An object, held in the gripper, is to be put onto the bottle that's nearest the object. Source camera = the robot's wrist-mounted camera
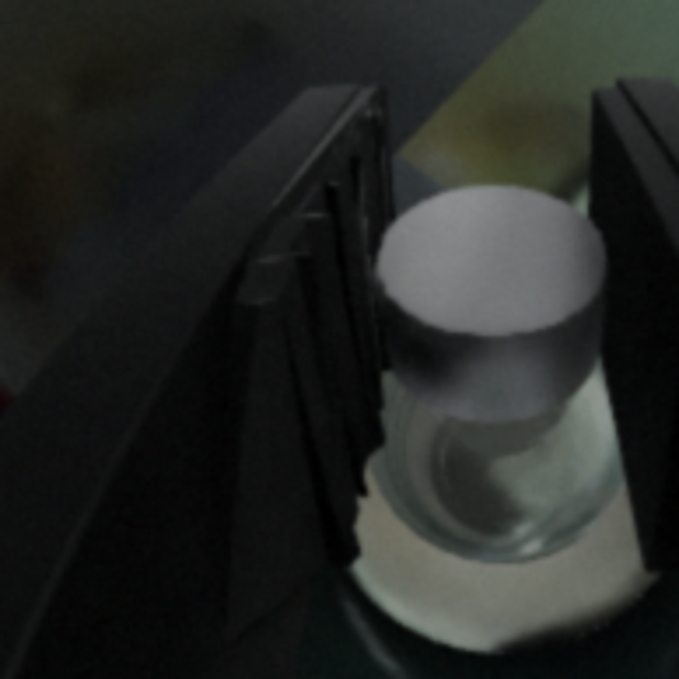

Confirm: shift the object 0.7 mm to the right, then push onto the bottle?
No. Tilt the object's top 29° toward the bottom of the picture, pivoting on its lower end. Then make that move, and push it straight on.

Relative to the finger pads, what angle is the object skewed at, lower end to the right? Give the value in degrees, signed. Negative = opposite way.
-1
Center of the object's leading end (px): [493, 340]
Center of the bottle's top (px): [500, 366]
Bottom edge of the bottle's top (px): [499, 448]
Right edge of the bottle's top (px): [581, 366]
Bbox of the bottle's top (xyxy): [419, 290, 580, 446]
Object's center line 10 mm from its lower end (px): [492, 277]
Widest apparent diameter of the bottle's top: 162 px
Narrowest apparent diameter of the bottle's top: 156 px

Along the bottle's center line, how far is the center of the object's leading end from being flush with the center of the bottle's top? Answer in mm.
Hard to tell from nearly end-on: roughly 5 to 16 mm. A look from the side would help.
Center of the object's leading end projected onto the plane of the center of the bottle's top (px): [494, 365]
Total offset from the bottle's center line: 0.7 mm
